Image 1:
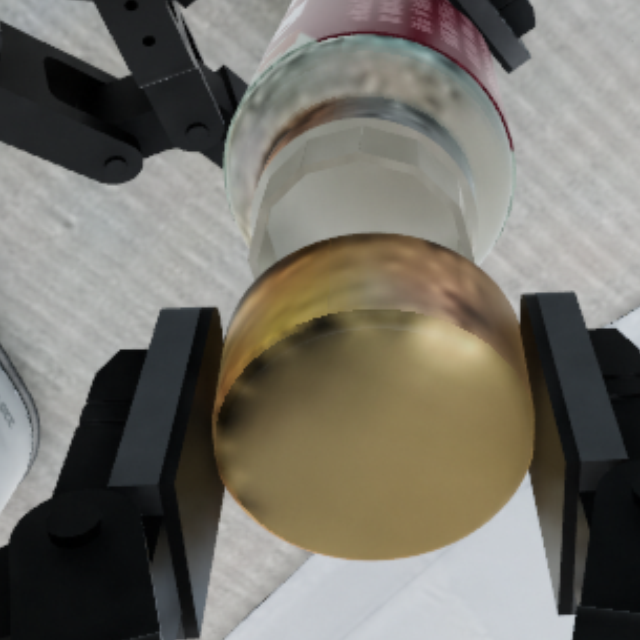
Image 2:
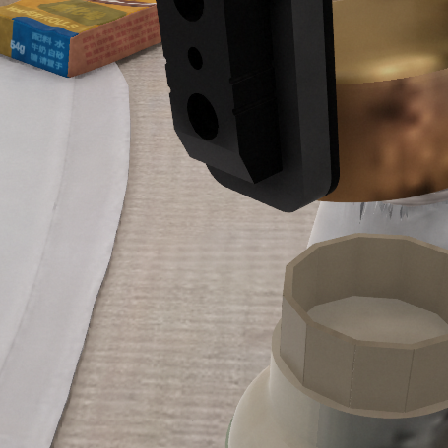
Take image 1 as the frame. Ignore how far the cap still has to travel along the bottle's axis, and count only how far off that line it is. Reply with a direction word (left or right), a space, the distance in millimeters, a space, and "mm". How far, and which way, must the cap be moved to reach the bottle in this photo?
left 3.1 mm
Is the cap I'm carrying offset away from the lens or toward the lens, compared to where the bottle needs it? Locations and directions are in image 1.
It's offset away from the lens.
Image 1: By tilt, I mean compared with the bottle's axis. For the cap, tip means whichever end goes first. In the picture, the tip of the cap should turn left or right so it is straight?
right
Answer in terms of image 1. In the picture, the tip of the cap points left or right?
left
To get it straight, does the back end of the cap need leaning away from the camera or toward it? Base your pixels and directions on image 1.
Toward the camera
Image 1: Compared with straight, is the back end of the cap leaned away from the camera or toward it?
Away from the camera
